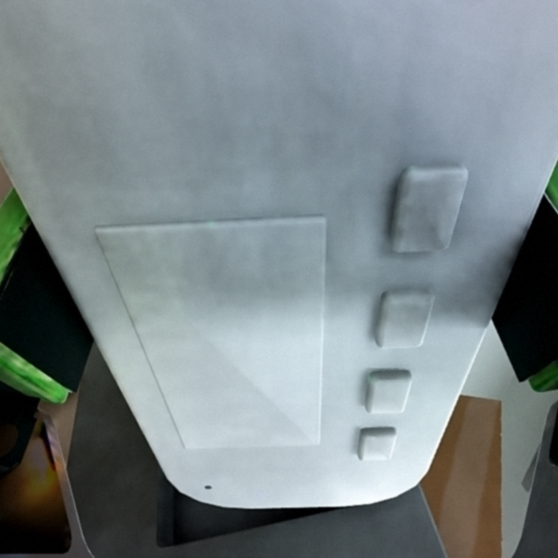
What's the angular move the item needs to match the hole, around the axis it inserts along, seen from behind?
10 degrees counterclockwise
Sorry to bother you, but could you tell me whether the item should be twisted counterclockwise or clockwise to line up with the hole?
Counterclockwise
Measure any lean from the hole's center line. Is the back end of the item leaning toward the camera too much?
No
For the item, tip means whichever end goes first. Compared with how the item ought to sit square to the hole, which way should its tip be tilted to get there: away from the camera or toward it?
Away from the camera
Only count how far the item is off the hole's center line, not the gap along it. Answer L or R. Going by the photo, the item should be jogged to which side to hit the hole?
L
